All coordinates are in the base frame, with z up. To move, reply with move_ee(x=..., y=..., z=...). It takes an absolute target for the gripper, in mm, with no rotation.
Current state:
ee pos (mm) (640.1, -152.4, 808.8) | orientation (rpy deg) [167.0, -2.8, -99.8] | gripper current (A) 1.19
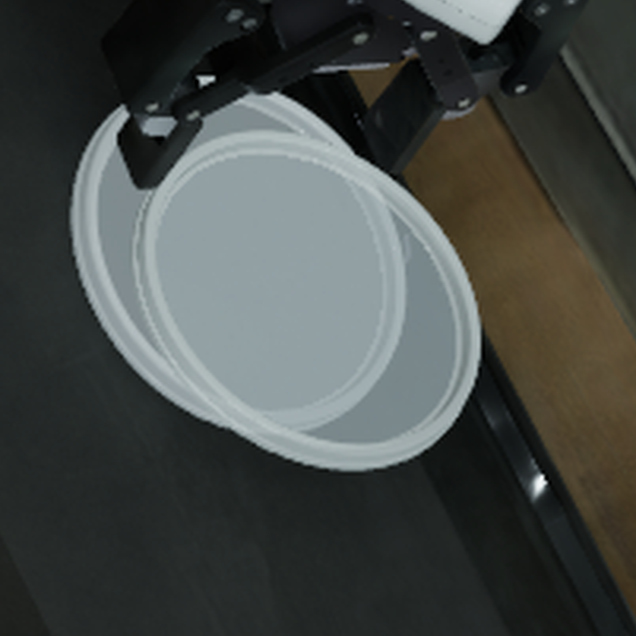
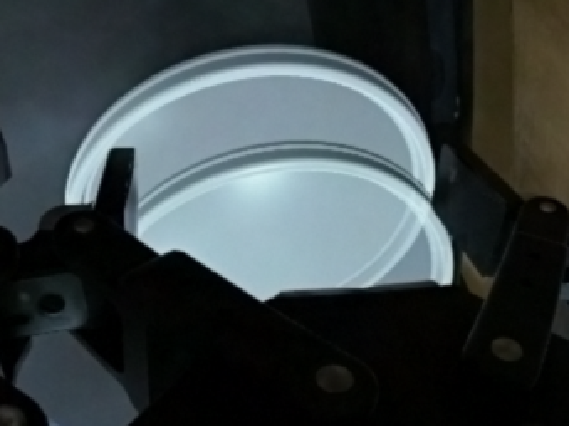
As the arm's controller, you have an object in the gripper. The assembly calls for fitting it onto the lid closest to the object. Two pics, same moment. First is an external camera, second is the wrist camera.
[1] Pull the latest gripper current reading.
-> 1.19 A
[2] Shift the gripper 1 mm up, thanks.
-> move_ee(x=640.1, y=-152.4, z=809.8)
